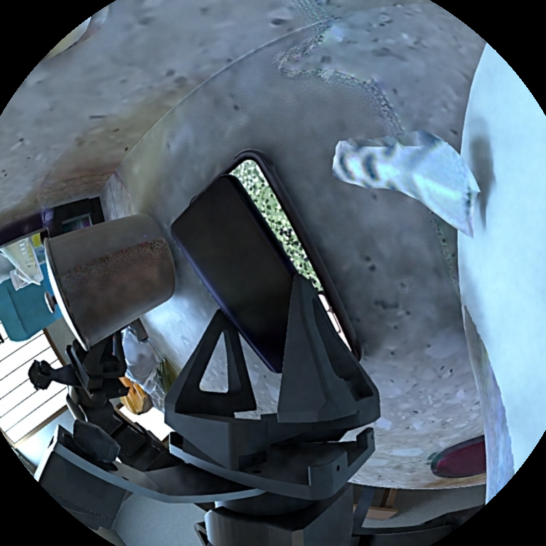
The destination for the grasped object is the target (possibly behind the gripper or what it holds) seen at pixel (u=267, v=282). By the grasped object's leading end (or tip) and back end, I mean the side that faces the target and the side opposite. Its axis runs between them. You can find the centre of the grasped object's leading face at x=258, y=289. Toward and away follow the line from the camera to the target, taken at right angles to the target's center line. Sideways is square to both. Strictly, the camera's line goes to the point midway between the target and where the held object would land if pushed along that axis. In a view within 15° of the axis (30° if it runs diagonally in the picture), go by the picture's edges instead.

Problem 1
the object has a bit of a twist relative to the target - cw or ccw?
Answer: ccw
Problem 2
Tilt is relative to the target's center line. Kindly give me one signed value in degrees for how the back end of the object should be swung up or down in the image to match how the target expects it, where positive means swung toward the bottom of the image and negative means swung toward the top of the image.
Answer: -8°
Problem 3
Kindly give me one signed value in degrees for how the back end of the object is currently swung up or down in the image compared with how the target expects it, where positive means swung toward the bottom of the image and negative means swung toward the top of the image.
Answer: +8°
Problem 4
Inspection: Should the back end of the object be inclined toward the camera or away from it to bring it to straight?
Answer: The back end should be inclined 5° away from the camera.
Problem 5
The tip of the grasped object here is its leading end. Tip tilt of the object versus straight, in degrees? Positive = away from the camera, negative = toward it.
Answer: +5°
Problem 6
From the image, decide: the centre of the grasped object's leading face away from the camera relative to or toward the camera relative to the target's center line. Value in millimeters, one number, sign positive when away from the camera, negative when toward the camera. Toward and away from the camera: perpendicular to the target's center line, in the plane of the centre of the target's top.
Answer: 0.6
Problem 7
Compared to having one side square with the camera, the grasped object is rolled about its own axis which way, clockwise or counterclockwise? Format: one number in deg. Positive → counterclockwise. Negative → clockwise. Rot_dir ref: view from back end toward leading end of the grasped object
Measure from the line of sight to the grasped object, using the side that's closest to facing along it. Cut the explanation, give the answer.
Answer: -21
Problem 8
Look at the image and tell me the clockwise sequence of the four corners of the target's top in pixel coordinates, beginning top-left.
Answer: x=183, y=207, x=252, y=141, x=365, y=367, x=278, y=374
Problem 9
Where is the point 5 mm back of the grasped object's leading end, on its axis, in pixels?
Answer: x=255, y=293
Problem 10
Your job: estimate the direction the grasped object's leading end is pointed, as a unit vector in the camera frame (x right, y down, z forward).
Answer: [0.34, -0.42, 0.84]
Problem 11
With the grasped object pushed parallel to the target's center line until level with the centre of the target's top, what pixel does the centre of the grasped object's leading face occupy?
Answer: x=266, y=282
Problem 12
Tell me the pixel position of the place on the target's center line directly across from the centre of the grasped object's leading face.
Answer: x=258, y=289
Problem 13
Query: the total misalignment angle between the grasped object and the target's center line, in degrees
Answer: 9 deg
